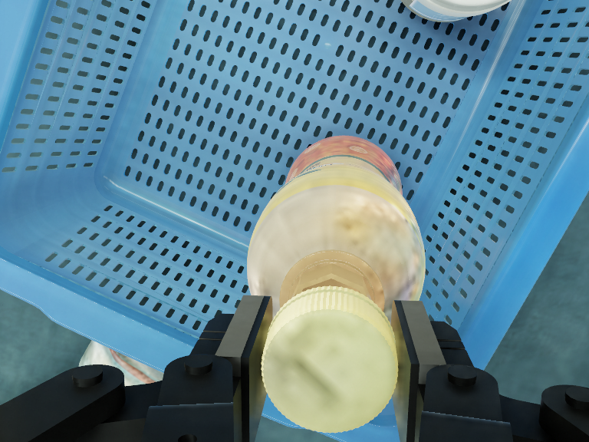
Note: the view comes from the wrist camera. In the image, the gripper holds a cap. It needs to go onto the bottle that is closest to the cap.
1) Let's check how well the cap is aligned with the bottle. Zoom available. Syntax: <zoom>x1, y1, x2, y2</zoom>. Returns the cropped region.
<zoom>210, 192, 460, 442</zoom>
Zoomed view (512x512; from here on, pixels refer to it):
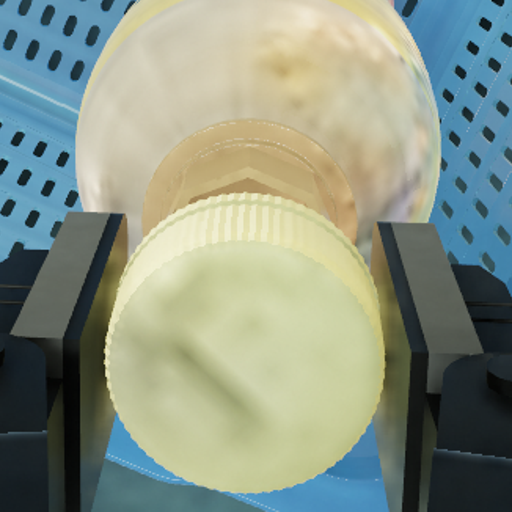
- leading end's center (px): [246, 318]
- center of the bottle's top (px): [246, 254]
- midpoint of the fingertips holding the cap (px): [246, 315]
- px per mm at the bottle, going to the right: 7.2
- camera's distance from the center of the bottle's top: 18.2 cm
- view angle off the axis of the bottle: 21.0°
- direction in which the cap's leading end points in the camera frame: [0.07, -0.20, 0.98]
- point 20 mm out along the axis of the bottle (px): [242, 312]
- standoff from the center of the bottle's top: 30 mm
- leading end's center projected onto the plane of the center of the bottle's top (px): [251, 228]

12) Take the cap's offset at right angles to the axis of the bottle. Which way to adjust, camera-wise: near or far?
Far.

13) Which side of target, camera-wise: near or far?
Near.

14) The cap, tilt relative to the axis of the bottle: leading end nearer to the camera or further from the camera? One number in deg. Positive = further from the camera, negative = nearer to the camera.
0.9

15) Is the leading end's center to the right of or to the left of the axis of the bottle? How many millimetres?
right, 1 mm
